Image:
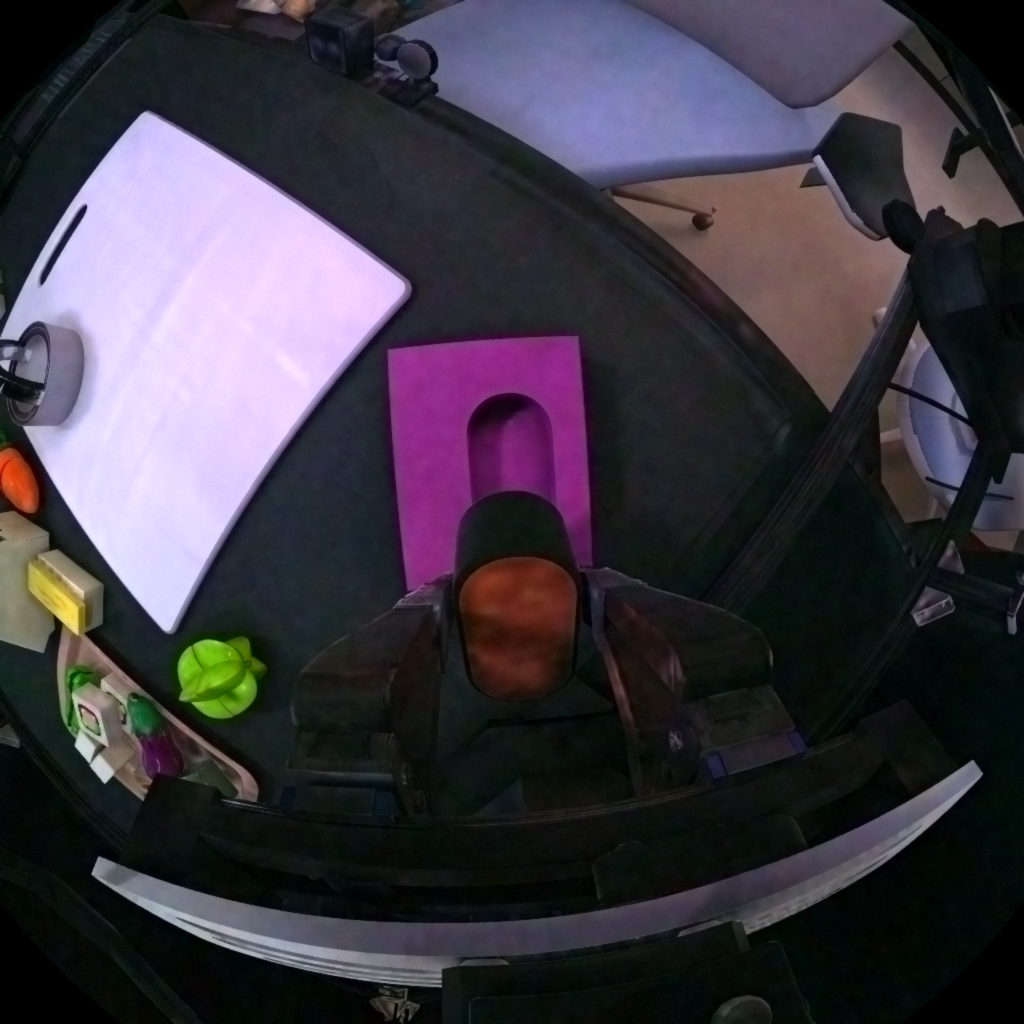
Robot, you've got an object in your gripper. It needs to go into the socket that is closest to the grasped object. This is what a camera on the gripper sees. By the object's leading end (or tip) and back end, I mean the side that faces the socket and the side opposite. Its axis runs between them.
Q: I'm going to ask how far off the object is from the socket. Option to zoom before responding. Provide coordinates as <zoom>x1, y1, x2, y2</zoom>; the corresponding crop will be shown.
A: <zoom>300, 280, 760, 740</zoom>
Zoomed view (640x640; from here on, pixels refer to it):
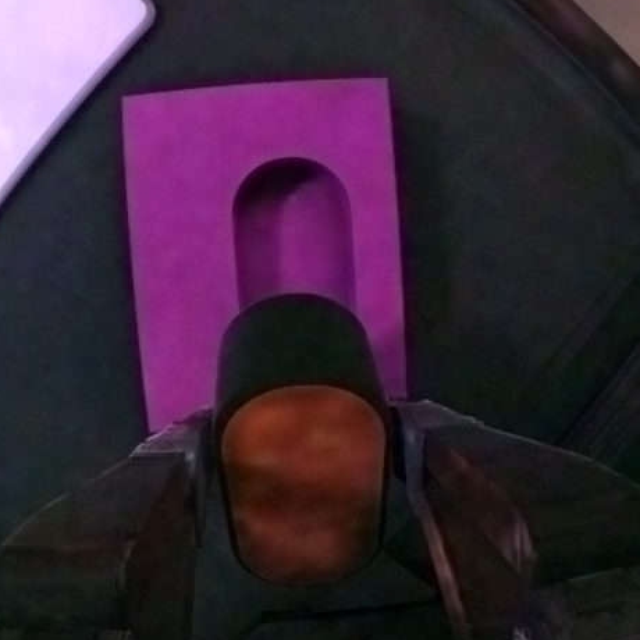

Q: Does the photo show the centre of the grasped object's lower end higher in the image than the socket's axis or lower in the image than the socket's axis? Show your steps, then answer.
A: Leading end at x=296, y=406, socket at x=295, y=265
Gap along the axis ≈ 43.0 mm
Pushed straight in, it lands at x=291, y=372
Its miss has a component of 106.9 px down in the image
Scale that way ≈ 3.07 px/mm
Offset = 106.9 / 3.07 = 34.8 mm
Final answer: Lower

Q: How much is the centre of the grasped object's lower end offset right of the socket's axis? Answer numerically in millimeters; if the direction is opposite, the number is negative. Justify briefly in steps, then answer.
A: Leading end at x=296, y=406, socket at x=295, y=265
Gap along the axis ≈ 43.0 mm
Pushed straight in, it lands at x=291, y=372
Its miss has a component of 3.7 px left
Scale that way ≈ 3.09 px/mm
Offset = 3.7 / 3.09 = 1.2 mm
Final answer: -1.2

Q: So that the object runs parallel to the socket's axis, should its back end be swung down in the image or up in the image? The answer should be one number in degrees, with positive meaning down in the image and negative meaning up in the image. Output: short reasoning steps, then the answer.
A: Leading end at x=296, y=406
30 mm back along its center line: x=305, y=490
If it were straight, that would be at x=302, y=443
The difference has a component of 51.9 px down in the image
At about 4.27 px/mm, that's 51.9 / 4.27 = 12.2 mm
Its back end leans asin(12.2 / 30) = 24° that way, so its leading end points up in the image
Final answer: -24

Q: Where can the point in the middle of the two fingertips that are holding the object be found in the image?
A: x=298, y=414

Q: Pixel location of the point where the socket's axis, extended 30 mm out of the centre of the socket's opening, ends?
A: x=299, y=269

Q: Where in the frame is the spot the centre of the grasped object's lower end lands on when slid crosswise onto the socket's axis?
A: x=301, y=271
